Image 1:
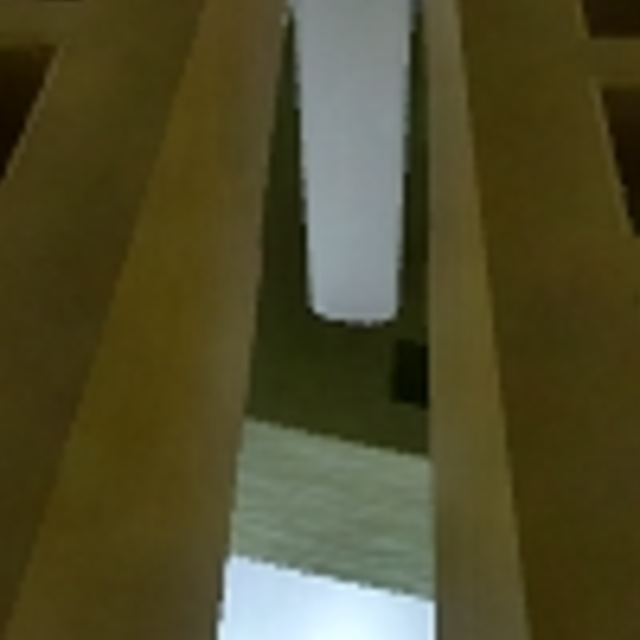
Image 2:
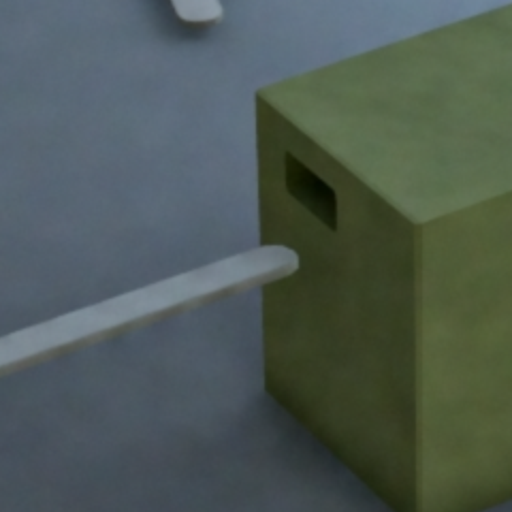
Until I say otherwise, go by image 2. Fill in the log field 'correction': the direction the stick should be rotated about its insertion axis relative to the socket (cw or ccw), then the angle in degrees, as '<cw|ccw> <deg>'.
cw 9
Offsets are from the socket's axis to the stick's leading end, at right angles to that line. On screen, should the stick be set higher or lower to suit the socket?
higher
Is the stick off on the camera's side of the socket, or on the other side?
the camera's side
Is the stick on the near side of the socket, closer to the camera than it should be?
Yes
